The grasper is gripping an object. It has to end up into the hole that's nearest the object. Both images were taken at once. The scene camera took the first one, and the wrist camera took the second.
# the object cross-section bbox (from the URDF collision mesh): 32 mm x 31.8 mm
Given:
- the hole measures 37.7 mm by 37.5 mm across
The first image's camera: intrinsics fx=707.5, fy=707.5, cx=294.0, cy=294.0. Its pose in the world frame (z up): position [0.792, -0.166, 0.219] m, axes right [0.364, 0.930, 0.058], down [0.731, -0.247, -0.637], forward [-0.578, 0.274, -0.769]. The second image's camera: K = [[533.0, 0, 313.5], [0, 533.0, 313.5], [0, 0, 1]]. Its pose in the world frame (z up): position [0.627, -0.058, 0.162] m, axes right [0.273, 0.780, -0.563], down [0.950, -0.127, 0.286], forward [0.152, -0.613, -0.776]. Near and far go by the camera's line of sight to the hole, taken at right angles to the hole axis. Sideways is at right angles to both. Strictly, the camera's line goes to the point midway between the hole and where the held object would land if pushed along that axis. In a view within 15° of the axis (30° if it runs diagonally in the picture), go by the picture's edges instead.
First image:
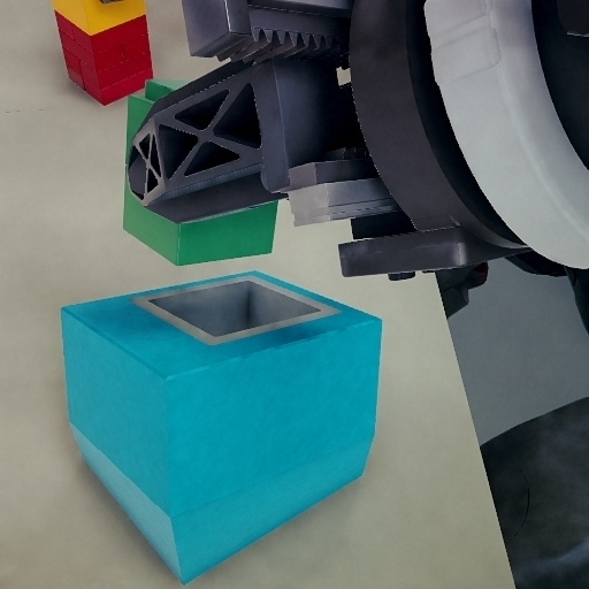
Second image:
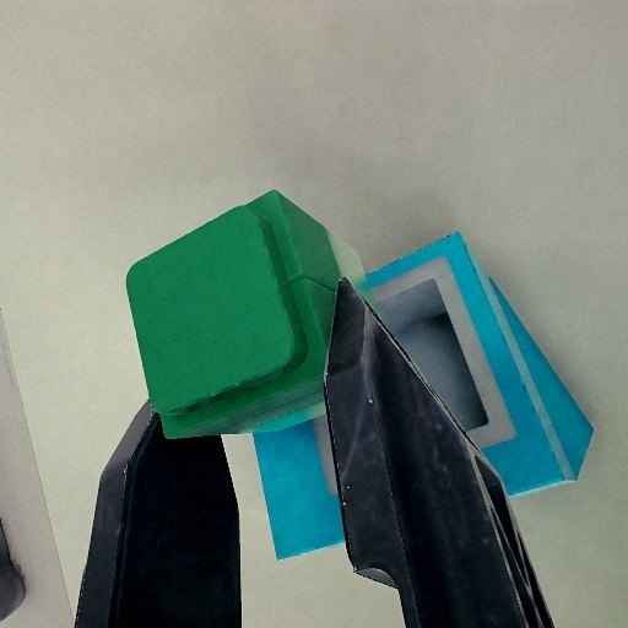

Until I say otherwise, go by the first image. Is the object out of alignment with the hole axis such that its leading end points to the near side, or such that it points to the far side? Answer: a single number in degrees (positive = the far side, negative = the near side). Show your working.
Leading end at (196, 241)
10 mm back along its center line: (199, 208)
If it were straight, that would be at (196, 207)
The difference has a component of 0.6 px to the near side
At about 0.67 px/mm, that's 0.6 / 0.67 = 0.9 mm
Its back end leans asin(0.9 / 10) = 5° that way, so its leading end points to the far side
Answer: 5
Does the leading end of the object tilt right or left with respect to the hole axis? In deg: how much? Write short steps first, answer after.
Leading end at (196, 241)
10 mm back along its center line: (199, 208)
If it were straight, that would be at (196, 207)
The difference has a component of 3.4 px right
At about 3.53 px/mm, that's 3.4 / 3.53 = 1.0 mm
Its back end leans asin(1.0 / 10) = 6° that way, so its leading end points left
Answer: 6° left
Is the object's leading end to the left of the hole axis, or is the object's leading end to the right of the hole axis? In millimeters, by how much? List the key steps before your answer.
Leading end at (196, 241), hole at (233, 305)
Gap along the axis ≈ 19.1 mm
Pushed straight in, it lands at (197, 303)
Its miss has a component of 36.0 px left
Scale that way ≈ 3.38 px/mm
Offset = 36.0 / 3.38 = 10.7 mm
Answer: 10.7 mm left
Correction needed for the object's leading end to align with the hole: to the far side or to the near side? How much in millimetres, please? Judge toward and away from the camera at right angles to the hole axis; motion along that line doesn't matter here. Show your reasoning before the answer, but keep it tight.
The first image: leading end at (196, 241), hole at (233, 305)
The second image: leading end at (316, 341), hole at (387, 374)
Let g be the gap along the axis, d the offset away from the first image's camera, and s the offset to the right in the first image
s ≈ -10.7 mm
In the first image it looks 18.6 mm out along the axis: 0.95 g + 0.32 d + 0.01 s = 18.6
In the second image it looks 0.2 mm across the axis (down is positive): -0.98 d - 0.2 s = 0.2
Solving: g = 19.0 mm, d = 2.0 mm
Answer: 2.0 mm to the near side
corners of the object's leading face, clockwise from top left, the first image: (121, 228), (213, 220), (273, 253), (176, 266)
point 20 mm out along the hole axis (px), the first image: (233, 239)
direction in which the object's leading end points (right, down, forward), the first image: [-0.13, 0.91, 0.38]
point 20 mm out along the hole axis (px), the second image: (354, 358)
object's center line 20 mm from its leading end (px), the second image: (273, 329)
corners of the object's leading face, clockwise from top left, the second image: (241, 305), (357, 250), (405, 384), (276, 431)
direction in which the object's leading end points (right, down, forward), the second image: [0.41, 0.16, 0.90]
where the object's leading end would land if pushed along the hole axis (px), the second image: (351, 358)
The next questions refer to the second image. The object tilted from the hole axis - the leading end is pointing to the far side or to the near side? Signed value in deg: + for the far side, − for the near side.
7
